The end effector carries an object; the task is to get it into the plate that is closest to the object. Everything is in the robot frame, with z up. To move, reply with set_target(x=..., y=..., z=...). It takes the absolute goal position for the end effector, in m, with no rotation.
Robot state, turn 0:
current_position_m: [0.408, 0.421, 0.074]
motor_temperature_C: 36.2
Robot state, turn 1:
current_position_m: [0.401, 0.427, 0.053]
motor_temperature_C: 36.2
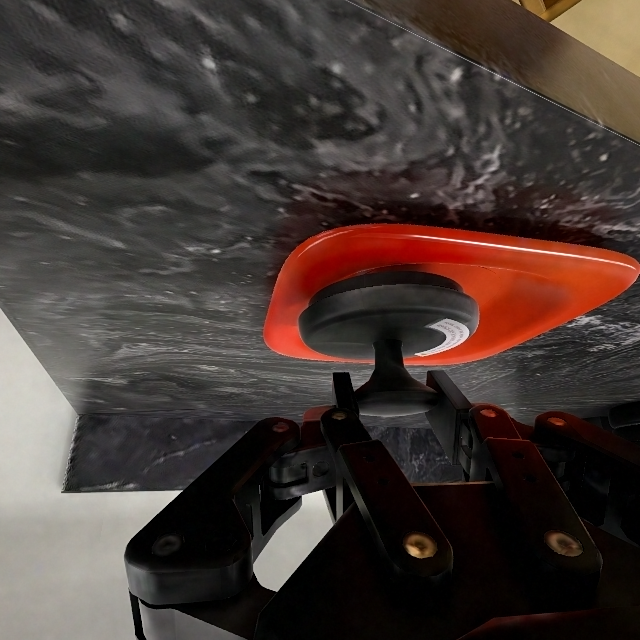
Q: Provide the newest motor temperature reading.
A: 36.2 C
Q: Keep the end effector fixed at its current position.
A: set_target(x=0.401, y=0.427, z=0.053)
